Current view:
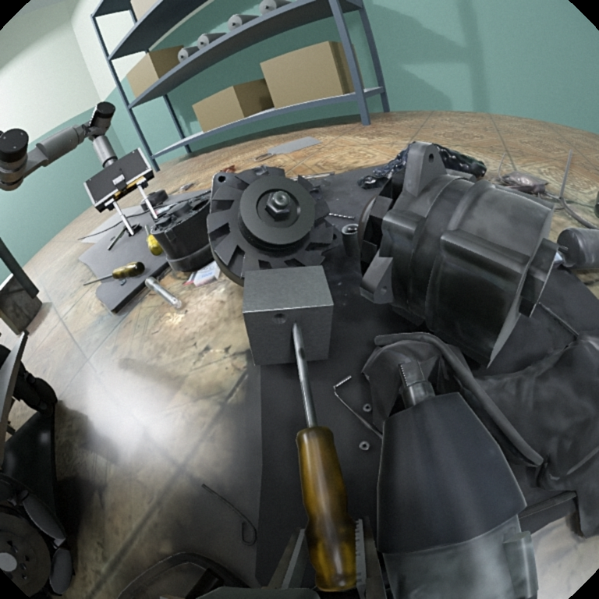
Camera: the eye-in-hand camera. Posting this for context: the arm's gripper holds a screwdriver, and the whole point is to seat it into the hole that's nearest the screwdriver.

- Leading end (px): [295, 321]
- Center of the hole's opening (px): [279, 318]
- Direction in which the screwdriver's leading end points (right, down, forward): [-0.13, -0.70, 0.70]
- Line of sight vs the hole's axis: 46°
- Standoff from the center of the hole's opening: 2.1 mm
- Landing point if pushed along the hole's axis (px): [295, 319]
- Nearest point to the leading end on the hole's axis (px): [279, 320]
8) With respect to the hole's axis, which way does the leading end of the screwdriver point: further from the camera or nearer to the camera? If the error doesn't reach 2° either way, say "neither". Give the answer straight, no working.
Nearer
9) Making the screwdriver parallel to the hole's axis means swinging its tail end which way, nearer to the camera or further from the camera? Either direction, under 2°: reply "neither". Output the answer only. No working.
Nearer
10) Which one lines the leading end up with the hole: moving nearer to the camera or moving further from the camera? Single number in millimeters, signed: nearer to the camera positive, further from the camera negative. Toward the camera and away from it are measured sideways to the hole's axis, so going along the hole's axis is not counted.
2.1
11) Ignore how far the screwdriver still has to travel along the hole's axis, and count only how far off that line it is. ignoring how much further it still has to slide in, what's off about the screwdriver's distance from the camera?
it's too far
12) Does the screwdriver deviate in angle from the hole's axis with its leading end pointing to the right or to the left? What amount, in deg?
1° left
